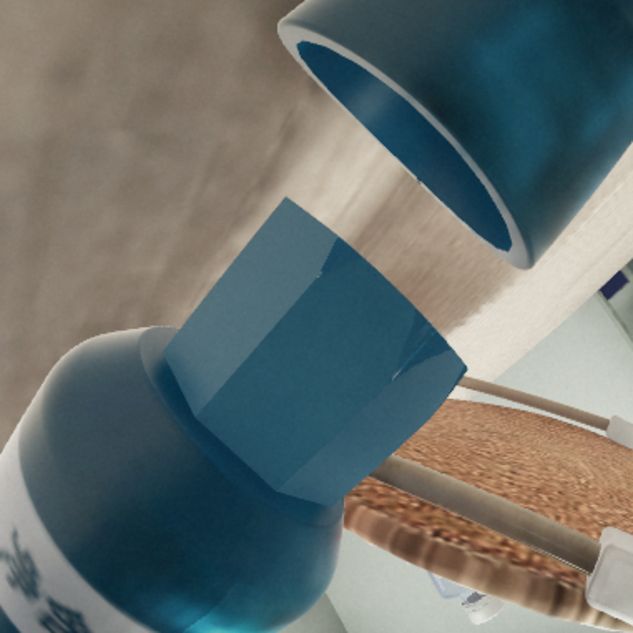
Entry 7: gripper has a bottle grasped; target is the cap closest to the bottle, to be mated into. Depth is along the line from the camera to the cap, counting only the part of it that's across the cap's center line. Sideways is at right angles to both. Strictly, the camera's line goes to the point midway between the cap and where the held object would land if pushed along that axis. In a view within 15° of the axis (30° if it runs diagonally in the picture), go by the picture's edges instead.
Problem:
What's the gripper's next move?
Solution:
Swing the bottle's tail end 5° up in the image and 5° away from the camera, pivoting on its leading end. Move the bottle 7.3 mm up in the image and 1.2 mm towards the camera. Then push it straight in.
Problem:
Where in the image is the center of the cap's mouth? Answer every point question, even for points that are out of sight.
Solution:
(407, 143)
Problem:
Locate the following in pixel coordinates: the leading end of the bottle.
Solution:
(380, 278)
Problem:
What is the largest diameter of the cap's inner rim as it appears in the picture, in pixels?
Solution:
294 px
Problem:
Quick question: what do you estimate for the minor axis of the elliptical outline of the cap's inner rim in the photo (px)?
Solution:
50 px
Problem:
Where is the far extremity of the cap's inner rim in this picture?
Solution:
(400, 161)
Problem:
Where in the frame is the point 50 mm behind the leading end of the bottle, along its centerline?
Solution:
(107, 564)
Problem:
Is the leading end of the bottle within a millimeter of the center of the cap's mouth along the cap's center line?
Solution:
no
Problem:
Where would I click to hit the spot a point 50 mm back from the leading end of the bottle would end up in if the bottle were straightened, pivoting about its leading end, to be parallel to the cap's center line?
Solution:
(102, 528)
